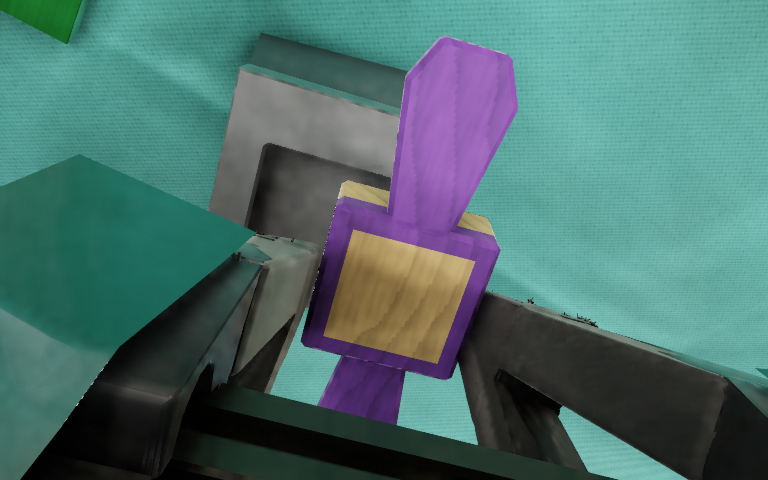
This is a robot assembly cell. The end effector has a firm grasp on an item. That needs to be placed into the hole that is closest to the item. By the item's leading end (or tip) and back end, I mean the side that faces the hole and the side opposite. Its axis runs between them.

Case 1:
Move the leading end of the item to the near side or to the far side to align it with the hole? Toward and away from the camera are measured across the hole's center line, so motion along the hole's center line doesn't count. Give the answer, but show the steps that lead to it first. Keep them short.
Leading end at [396, 264], hole at [313, 222]
Gap along the axis ≈ 35.2 mm
Pushed straight in, it lands at [392, 216]
Its miss has a component of 14.6 px to the near side
Scale that way ≈ 3.59 px/mm
Offset = 14.6 / 3.59 = 4.1 mm
Answer: far side

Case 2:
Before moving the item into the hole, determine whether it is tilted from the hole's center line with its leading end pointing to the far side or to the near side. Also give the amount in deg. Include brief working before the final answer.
If it were straight, the item would be seen about 21° from end-on
It's seen about 25° from end-on
Its back end leans 25 - 21 = 4° to the far side, so its leading end points to the near side
Answer: 4° to the near side

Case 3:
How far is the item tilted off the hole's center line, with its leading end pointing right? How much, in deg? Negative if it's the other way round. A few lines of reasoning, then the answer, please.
Leading end at [396, 264]
10 mm back along its center line: [397, 285]
If it were straight, that would be at [398, 282]
The difference has a component of 0.9 px left
At about 5.02 px/mm, that's 0.9 / 5.02 = 0.2 mm
Its back end leans asin(0.2 / 10) = 1° that way, so its leading end points right
Answer: +1

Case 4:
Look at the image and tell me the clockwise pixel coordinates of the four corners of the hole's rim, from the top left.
[263, 141], [395, 179], [358, 297], [234, 264]
